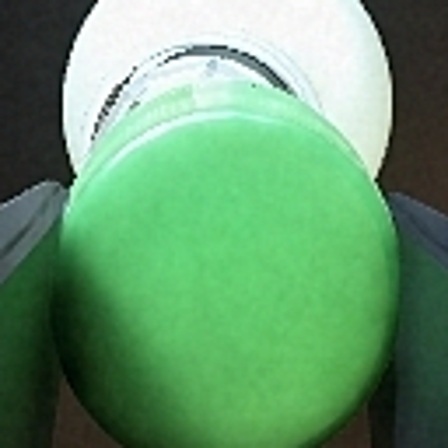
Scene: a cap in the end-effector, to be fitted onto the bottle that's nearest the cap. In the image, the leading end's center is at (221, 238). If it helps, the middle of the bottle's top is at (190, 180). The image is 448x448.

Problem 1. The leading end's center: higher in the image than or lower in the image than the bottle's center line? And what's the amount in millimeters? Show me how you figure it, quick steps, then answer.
Leading end at (221, 238), bottle at (190, 180)
Gap along the axis ≈ 11.1 mm
Pushed straight on, it lands at (228, 212)
Its miss has a component of 31.8 px toward the bottom of the picture
Scale that way ≈ 11.42 px/mm
Offset = 31.8 / 11.42 = 2.8 mm
Final answer: 2.8 mm lower
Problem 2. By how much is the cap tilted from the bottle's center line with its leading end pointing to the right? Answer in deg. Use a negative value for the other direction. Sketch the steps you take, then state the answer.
Leading end at (221, 238)
10 mm back along its center line: (225, 268)
If it were straight, that would be at (214, 267)
The difference has a component of 11.1 px to the right
At about 13.5 px/mm, that's 11.1 / 13.5 = 0.8 mm
Its back end leans asin(0.8 / 10) = 5° that way, so its leading end points to the left
Final answer: -5
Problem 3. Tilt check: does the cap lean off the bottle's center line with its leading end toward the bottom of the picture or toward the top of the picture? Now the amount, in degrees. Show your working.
Leading end at (221, 238)
10 mm back along its center line: (225, 268)
If it were straight, that would be at (214, 267)
The difference has a component of 1.1 px toward the bottom of the picture
At about 14.16 px/mm, that's 1.1 / 14.16 = 0.1 mm
Its back end leans asin(0.1 / 10) = 1° that way, so its leading end points toward the top of the picture
Final answer: 1° up
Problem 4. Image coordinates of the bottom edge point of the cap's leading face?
(220, 404)
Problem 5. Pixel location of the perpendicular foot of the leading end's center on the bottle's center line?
(180, 203)
